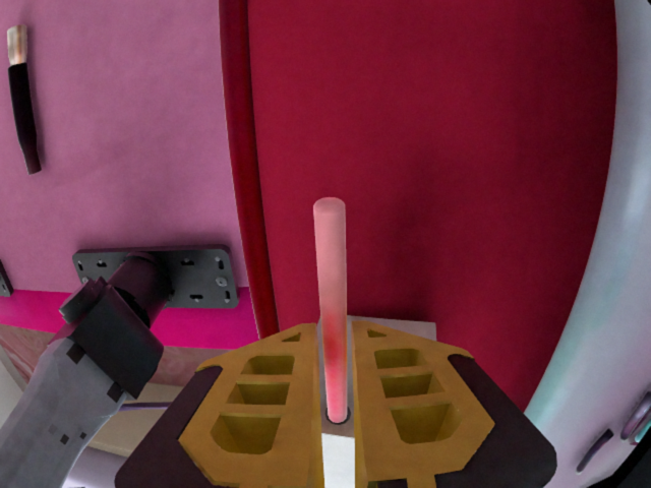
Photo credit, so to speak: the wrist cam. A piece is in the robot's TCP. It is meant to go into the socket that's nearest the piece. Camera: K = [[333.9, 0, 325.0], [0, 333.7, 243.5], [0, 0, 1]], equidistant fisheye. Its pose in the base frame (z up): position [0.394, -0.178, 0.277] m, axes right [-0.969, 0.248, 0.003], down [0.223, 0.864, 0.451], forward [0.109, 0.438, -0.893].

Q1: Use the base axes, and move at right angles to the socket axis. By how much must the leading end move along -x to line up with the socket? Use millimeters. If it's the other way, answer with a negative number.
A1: 0.2
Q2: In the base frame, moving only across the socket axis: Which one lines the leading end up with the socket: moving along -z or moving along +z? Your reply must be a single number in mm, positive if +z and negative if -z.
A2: -2.4
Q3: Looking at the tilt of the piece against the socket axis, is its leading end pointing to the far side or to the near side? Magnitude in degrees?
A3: Far side, 1 degree
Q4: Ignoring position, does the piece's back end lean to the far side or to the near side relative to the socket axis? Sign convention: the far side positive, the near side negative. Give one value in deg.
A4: -1
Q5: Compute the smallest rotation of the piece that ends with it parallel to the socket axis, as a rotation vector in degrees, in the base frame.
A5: [1, 0, 0]
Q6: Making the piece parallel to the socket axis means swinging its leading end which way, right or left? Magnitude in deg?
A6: 0 degrees
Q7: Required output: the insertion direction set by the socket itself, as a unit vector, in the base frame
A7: [0.21, 0.98, 0.00]
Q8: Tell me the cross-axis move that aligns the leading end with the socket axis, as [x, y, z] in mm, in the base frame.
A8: [-0.2, 0.0, -2.4]
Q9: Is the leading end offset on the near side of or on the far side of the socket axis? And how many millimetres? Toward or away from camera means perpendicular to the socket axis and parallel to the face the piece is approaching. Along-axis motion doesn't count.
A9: Near side, 2.4 mm
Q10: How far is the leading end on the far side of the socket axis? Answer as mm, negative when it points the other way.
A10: -2.4
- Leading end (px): (337, 415)
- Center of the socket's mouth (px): (338, 413)
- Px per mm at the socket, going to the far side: 2.1
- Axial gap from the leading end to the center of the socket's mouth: 2.4 mm
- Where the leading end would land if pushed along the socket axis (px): (337, 418)
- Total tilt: 1 degree
